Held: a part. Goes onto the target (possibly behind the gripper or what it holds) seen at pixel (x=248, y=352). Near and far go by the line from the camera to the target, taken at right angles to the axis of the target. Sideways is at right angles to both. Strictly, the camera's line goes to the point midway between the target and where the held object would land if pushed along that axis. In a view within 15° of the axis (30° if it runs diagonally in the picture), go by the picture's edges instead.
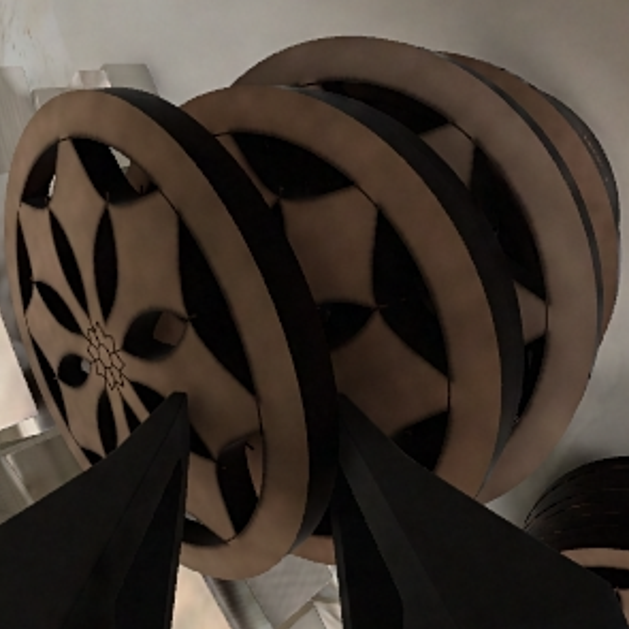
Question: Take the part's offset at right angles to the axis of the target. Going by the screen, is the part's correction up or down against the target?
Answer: The correction is down on the screen.
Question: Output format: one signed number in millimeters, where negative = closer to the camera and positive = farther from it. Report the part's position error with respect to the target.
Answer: 20.2
